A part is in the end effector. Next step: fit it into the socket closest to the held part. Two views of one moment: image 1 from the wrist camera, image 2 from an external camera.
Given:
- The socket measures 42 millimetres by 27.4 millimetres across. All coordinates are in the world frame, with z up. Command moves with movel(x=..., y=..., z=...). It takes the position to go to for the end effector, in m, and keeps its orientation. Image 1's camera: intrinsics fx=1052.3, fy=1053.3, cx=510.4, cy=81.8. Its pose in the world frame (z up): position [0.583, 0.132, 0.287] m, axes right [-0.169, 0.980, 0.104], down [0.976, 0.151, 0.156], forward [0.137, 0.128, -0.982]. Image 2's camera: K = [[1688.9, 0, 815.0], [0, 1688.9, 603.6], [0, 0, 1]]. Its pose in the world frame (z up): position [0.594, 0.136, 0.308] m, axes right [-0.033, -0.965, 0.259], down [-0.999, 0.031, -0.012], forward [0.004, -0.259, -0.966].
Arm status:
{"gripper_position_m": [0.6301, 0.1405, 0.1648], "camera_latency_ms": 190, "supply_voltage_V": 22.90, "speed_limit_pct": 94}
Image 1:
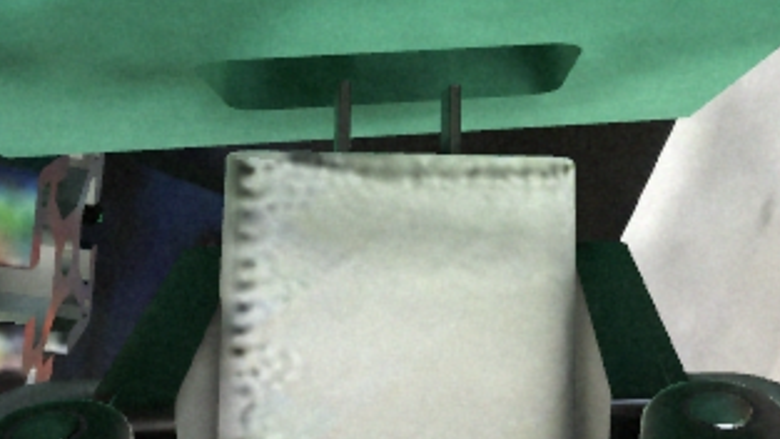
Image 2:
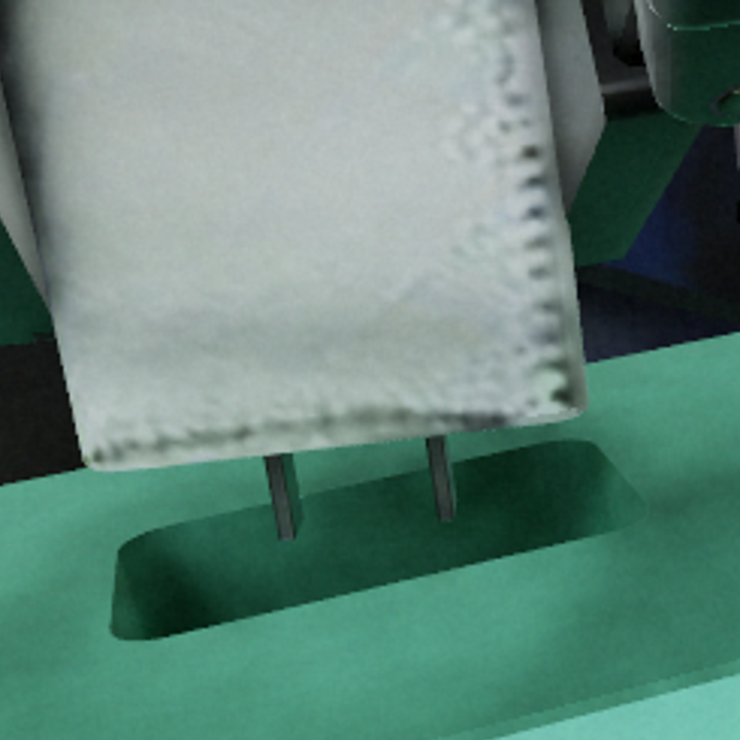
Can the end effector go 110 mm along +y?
movel(x=0.6301, y=0.2505, z=0.1648)
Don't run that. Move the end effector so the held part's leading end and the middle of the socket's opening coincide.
movel(x=0.6296, y=0.1400, z=0.1642)
